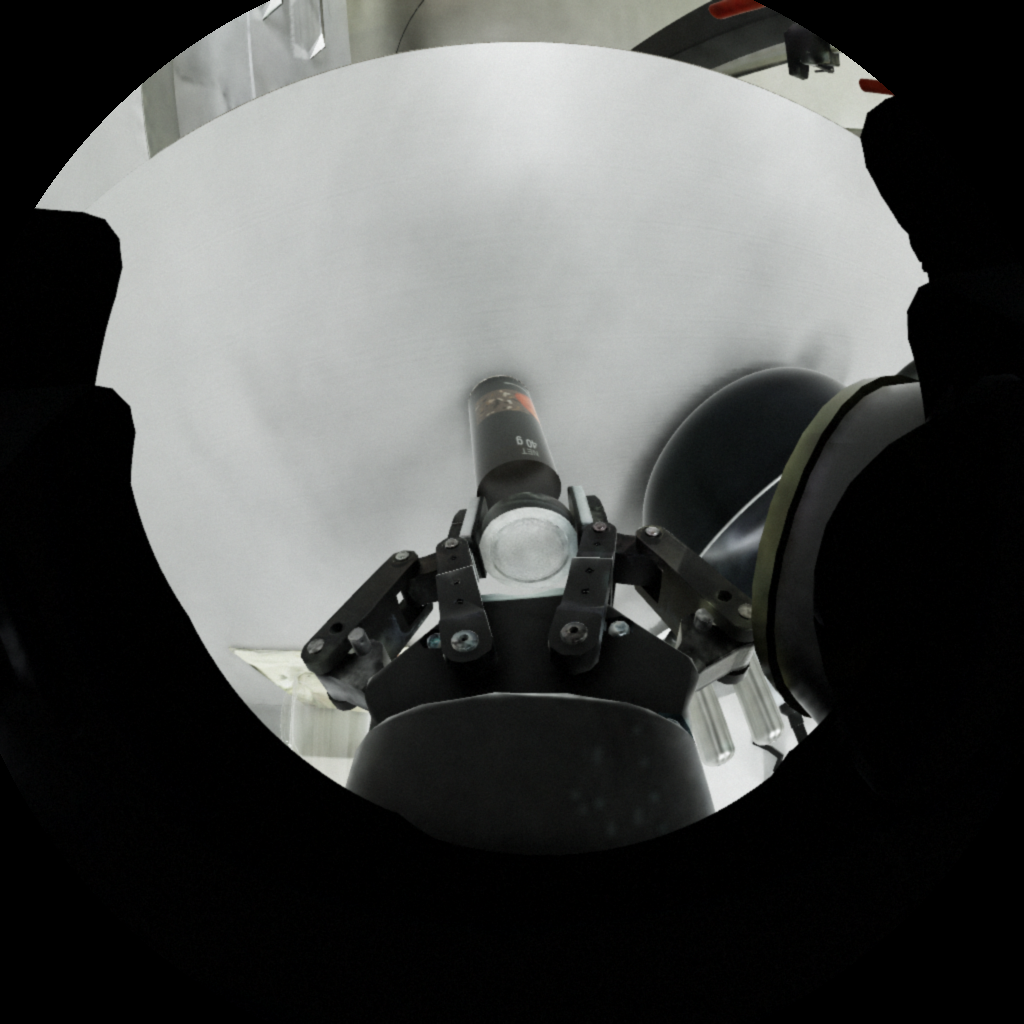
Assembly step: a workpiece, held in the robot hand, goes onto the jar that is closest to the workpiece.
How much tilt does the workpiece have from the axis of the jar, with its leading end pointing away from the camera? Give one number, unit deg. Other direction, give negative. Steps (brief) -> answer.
If it were straight, the workpiece would be seen about 49° from end-on
It's seen about 34° from end-on
Its rear end leans 49 - 34 = 15° closer to the camera, so its leading end points farther from the camera
So: 15
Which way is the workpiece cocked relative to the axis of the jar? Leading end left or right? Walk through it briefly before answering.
Leading end at [528, 534]
10 mm back along its center line: [529, 548]
If it were straight, that would be at [532, 552]
The difference has a component of 2.2 px left
At about 2.47 px/mm, that's 2.2 / 2.47 = 0.9 mm
Its rear end leans asin(0.9 / 10) = 5° that way, so its leading end points right
So: right
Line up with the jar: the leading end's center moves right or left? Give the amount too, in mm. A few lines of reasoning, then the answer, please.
Leading end at [528, 534], jar at [519, 493]
Gap along the axis ≈ 25.7 mm
Pushed straight on, it lands at [519, 493]
Its miss has a component of 0.2 px right
Scale that way ≈ 2.13 px/mm
Offset = 0.2 / 2.13 = 0.1 mm
So: 0.1 mm left
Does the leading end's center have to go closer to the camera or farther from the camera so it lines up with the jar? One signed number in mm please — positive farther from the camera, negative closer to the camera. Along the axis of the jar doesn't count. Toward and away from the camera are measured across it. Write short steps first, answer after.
Leading end at [528, 534], jar at [519, 493]
Gap along the axis ≈ 25.7 mm
Pushed straight on, it lands at [519, 493]
Its miss has a component of 0.2 px farther from the camera
Scale that way ≈ 1.56 px/mm
Offset = 0.2 / 1.56 = 0.1 mm
So: -0.1
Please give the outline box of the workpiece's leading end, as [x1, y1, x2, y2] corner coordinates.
[480, 492, 575, 571]
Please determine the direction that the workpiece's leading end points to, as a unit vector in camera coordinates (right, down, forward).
[0.01, -0.51, 0.86]
